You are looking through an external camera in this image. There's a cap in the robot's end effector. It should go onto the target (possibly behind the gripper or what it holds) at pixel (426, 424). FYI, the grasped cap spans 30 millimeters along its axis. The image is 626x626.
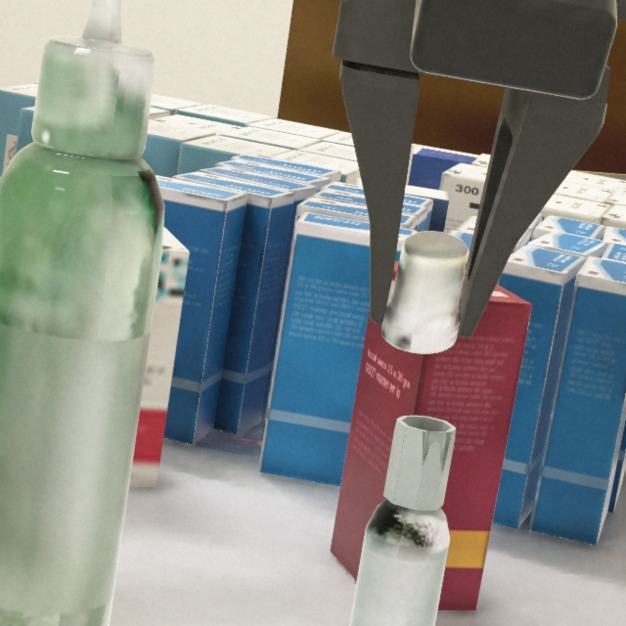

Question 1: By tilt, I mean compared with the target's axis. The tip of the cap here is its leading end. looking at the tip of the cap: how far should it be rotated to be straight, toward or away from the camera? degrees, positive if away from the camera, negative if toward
-18°
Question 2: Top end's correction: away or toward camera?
away
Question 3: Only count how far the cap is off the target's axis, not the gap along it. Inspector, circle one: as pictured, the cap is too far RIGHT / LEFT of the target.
Left
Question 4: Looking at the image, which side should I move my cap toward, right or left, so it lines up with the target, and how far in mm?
Right, 6.5 mm
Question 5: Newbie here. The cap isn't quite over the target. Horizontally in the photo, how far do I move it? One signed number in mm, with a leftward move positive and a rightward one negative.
-6.5 mm
